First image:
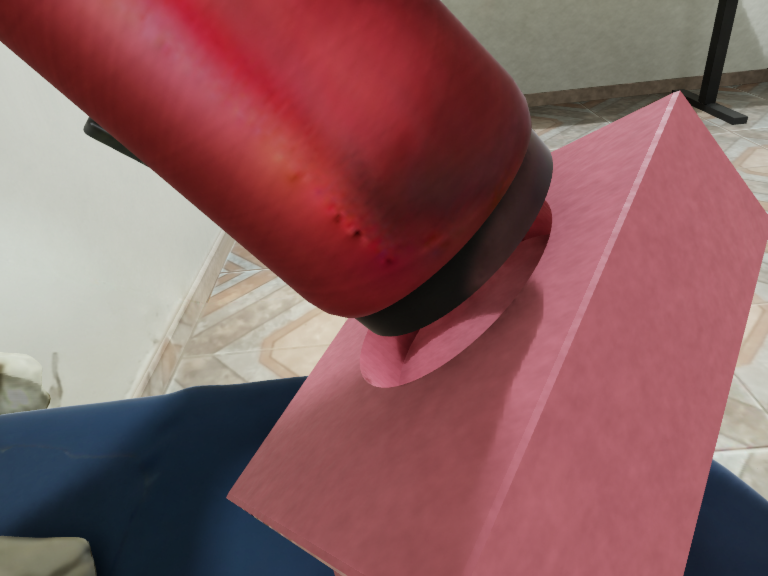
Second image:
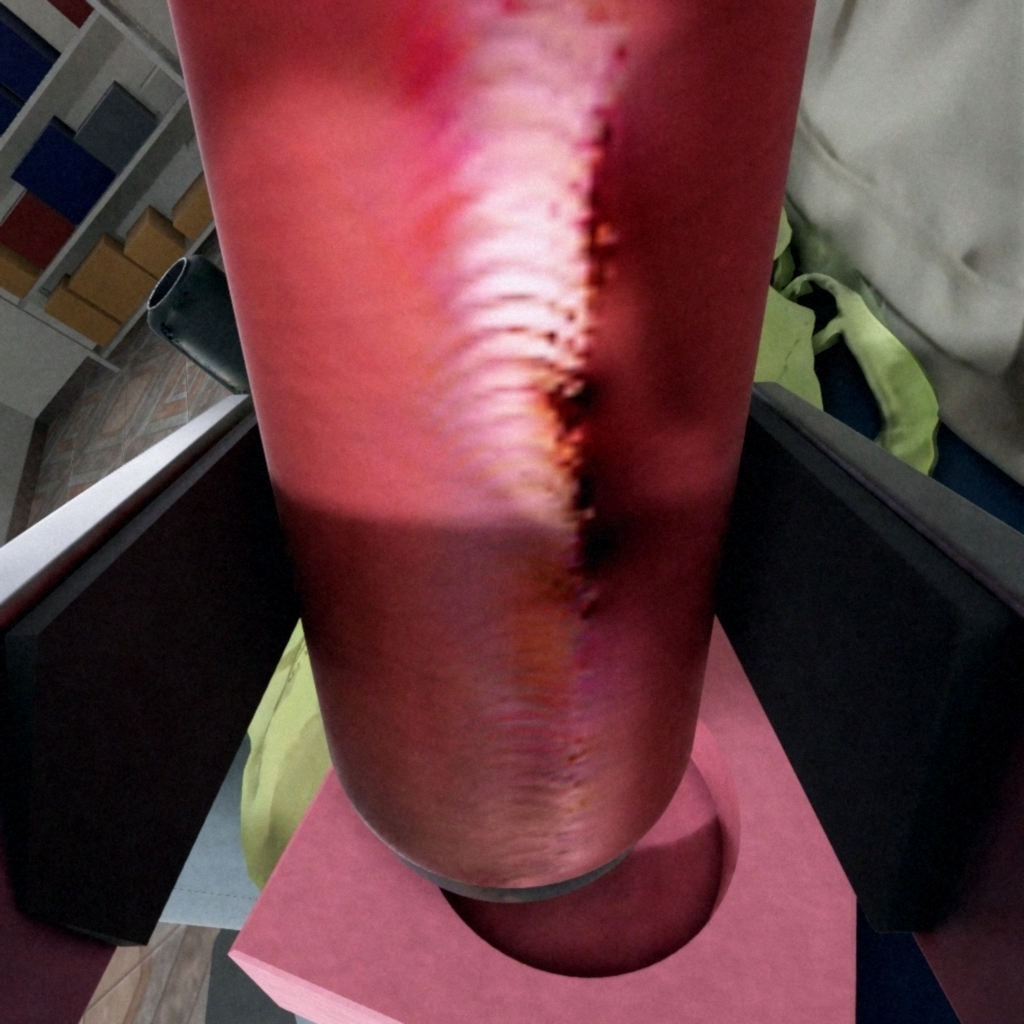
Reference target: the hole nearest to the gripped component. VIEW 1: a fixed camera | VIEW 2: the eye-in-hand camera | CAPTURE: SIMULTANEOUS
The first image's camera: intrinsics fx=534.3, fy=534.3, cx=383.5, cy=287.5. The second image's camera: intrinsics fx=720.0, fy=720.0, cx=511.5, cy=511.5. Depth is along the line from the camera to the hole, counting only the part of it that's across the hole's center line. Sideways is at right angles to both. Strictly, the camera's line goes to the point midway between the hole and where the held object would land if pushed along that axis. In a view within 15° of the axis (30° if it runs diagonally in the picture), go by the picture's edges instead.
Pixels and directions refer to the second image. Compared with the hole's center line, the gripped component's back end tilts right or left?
Left
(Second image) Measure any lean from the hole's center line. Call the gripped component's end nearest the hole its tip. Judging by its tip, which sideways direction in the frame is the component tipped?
Right
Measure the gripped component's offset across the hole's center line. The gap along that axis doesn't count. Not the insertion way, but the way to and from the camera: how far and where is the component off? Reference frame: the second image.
1.2 mm too far from the camera
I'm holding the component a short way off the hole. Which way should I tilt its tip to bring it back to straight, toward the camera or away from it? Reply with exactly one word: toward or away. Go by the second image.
away
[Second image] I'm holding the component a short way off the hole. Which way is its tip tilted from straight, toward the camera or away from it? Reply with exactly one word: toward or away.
toward
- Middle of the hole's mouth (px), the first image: [446, 285]
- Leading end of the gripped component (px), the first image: [447, 233]
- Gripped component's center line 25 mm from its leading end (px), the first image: [359, 150]
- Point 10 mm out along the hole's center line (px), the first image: [417, 256]
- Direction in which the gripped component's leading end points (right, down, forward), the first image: [0.71, 0.59, 0.38]
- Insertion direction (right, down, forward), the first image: [0.70, 0.65, 0.30]
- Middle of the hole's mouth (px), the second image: [577, 791]
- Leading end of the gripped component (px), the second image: [511, 745]
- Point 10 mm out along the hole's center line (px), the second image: [582, 766]
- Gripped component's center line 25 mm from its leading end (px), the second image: [509, 651]
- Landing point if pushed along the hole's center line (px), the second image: [511, 776]
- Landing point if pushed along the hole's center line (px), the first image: [483, 271]
